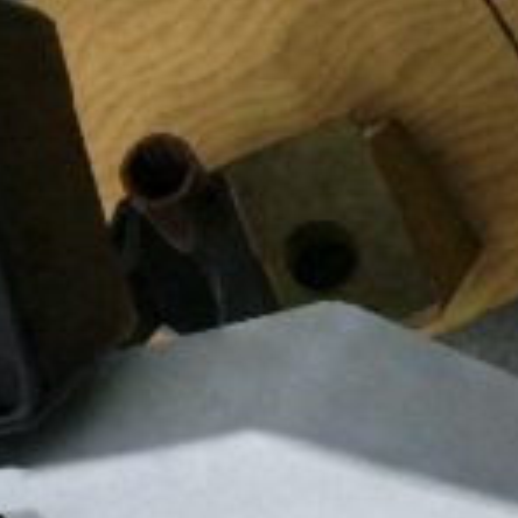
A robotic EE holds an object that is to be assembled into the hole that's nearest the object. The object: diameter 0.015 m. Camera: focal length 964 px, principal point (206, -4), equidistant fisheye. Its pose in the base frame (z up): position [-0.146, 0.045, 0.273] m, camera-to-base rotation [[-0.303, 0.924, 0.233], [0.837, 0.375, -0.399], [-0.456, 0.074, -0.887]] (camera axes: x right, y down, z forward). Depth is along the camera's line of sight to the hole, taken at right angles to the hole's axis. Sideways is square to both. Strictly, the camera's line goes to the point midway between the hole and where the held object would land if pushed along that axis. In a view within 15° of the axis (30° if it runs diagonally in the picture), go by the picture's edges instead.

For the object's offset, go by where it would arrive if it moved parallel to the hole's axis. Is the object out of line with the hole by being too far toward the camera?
No
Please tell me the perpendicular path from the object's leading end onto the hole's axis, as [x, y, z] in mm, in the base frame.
[-6.5, 24.6, -4.8]
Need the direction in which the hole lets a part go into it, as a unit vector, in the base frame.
[0.59, 0.00, -0.81]
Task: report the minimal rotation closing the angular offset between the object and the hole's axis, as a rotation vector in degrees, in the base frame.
[-3, 1, -2]
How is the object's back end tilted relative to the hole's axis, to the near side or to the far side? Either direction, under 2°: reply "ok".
far side
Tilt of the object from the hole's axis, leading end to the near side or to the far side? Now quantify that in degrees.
near side, 3°
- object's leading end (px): (197, 220)
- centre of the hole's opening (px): (321, 254)
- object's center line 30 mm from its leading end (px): (157, 169)
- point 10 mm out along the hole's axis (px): (317, 243)
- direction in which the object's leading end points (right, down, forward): [0.24, 0.52, 0.82]
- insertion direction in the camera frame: [0.19, 0.49, 0.85]
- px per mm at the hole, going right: 4.6
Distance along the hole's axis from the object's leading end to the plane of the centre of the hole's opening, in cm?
Hard to tell from nearly end-on: about 0.90 to 3.20 cm. A look from the side would help.
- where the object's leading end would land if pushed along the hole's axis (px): (207, 235)
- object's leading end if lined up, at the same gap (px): (316, 240)
